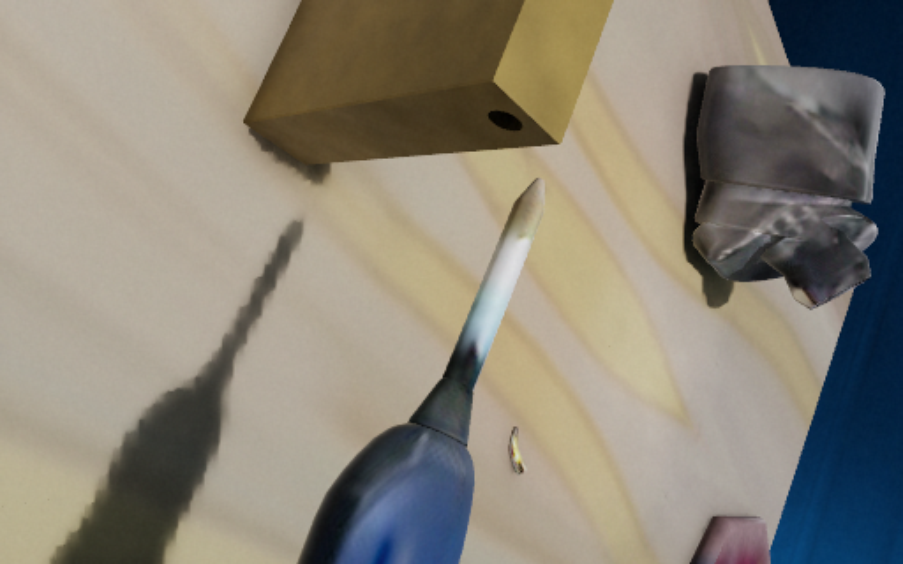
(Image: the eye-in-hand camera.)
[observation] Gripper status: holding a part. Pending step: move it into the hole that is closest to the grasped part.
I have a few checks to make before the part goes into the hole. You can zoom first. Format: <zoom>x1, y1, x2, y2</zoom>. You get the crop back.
<zoom>420, 50, 700, 330</zoom>
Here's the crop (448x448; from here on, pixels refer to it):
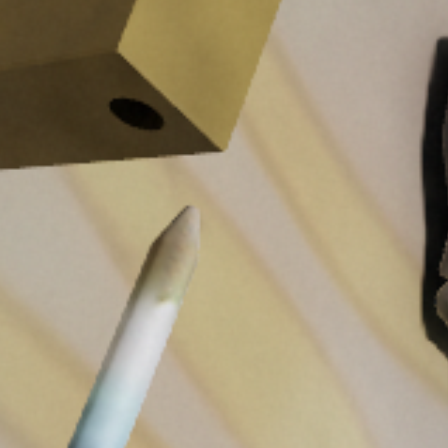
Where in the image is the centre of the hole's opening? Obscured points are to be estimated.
[136, 114]
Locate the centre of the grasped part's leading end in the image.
[192, 207]
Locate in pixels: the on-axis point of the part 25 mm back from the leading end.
[118, 402]
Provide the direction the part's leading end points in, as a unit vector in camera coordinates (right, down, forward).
[0.35, -0.88, 0.33]
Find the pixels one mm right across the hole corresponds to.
8.7
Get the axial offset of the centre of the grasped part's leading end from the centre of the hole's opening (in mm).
8.3 mm
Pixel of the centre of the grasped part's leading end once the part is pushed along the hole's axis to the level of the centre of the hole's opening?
[215, 144]
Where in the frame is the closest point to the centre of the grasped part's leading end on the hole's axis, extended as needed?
[112, 177]
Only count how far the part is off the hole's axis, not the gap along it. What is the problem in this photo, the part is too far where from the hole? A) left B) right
B
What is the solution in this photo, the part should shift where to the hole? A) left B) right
A
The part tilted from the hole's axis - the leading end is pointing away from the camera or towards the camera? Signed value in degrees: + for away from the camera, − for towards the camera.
5
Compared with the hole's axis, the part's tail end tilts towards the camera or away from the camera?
Towards
